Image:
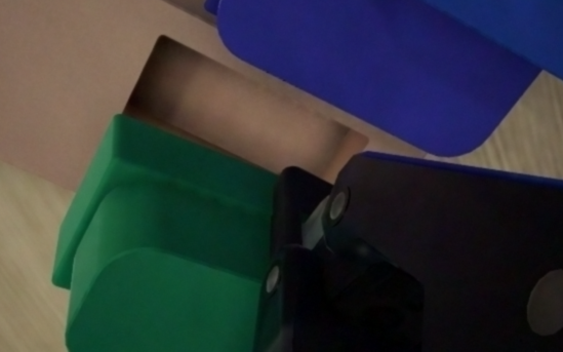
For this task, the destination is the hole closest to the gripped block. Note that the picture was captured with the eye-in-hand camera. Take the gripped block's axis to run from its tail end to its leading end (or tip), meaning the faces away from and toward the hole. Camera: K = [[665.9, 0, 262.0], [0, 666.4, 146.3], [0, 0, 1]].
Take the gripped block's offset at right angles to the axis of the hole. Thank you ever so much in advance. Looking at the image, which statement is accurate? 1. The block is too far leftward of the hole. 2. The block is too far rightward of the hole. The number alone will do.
1

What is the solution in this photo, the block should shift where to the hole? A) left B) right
B

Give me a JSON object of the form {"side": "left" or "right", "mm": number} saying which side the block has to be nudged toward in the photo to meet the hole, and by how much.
{"side": "right", "mm": 3.2}

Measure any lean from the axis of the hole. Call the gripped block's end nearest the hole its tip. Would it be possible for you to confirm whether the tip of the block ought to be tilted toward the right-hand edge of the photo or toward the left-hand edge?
It ought to be tilted toward the right-hand edge.
